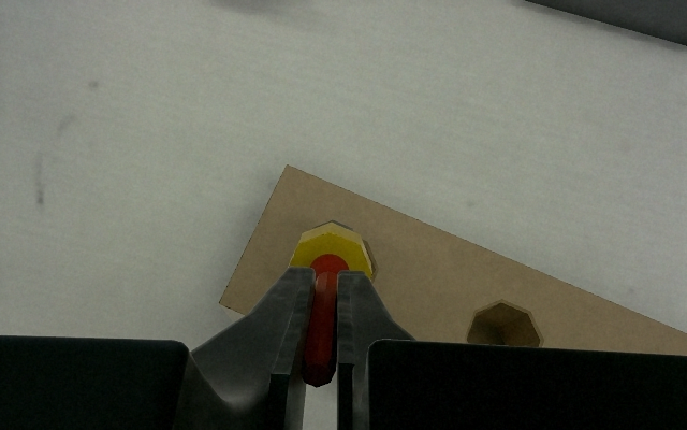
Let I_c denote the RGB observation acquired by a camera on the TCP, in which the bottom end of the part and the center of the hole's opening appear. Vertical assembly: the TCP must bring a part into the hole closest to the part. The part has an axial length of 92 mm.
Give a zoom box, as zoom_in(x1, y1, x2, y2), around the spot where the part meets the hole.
zoom_in(190, 80, 440, 330)
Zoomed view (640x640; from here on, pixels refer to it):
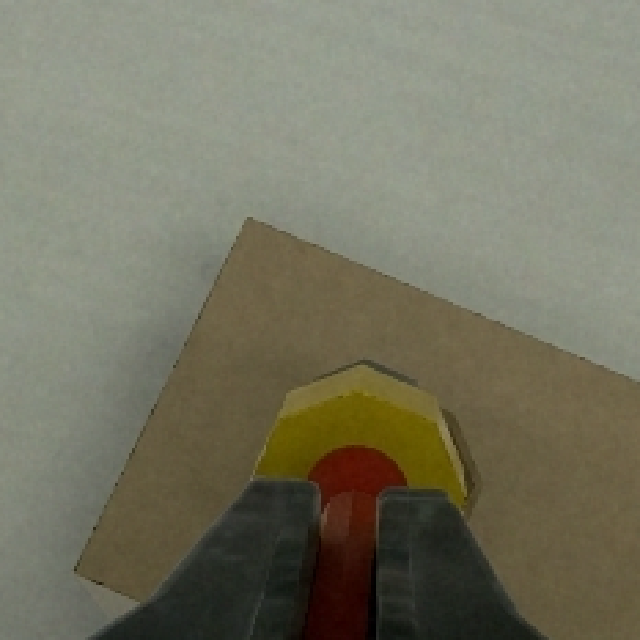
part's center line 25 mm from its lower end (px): (357, 484)
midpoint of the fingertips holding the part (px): (349, 465)
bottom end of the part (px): (364, 428)
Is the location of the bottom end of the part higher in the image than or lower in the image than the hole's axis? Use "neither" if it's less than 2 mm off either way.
neither
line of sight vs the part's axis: 14 deg
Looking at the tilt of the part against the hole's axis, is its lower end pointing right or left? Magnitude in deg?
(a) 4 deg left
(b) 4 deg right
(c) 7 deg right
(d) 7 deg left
b
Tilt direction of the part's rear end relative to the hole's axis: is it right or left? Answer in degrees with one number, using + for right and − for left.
-4
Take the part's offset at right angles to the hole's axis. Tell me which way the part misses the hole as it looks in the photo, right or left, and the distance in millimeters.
Left, 3.6 millimeters
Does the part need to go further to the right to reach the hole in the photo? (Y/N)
Y
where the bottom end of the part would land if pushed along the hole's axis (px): (355, 480)
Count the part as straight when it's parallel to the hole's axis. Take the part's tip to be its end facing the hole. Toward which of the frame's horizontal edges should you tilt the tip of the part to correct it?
Toward the bottom edge
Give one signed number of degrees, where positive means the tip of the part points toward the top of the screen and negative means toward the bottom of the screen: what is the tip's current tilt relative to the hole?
28
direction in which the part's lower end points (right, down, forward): [0.01, -0.19, 0.98]
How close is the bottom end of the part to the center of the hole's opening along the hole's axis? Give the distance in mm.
Unclear from nearly end-on: probably 11 to 35 mm. A side view would help.
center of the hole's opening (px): (381, 482)
